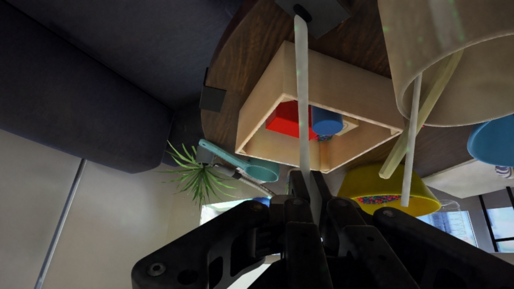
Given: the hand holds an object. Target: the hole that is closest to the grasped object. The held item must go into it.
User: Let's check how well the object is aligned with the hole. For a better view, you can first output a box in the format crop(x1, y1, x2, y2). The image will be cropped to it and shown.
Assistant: crop(230, 0, 330, 100)
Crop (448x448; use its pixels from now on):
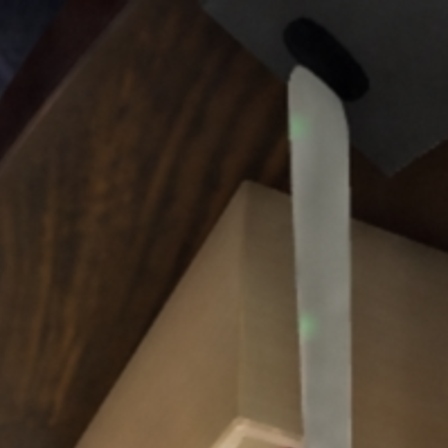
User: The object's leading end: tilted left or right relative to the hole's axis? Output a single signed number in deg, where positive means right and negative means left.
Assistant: -1.0
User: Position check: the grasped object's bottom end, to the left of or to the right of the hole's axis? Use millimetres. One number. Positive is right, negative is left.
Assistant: -1.5
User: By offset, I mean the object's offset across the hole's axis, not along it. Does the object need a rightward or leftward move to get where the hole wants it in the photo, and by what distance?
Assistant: Rightward, 1.5 mm
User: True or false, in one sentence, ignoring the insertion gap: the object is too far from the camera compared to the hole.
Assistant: True, it is too far from the camera.
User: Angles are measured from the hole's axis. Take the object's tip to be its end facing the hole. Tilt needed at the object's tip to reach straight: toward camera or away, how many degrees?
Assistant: Away, 4.0°
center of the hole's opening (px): (326, 61)
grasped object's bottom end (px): (317, 87)
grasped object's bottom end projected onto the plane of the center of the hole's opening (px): (317, 72)
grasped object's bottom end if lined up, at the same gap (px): (326, 75)
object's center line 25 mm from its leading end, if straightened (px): (318, 193)
